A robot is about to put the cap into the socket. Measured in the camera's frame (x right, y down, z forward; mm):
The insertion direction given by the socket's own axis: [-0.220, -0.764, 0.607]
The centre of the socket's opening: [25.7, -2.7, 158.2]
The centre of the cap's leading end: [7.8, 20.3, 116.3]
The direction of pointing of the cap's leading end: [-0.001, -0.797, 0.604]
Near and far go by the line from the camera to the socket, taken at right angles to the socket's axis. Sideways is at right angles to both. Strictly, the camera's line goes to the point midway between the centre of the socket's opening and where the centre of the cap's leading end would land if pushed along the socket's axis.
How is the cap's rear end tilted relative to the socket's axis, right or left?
Left

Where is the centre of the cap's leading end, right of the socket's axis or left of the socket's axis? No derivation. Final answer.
Left

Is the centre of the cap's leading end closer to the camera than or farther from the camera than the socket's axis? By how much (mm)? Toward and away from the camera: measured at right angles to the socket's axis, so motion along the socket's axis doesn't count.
25 mm closer
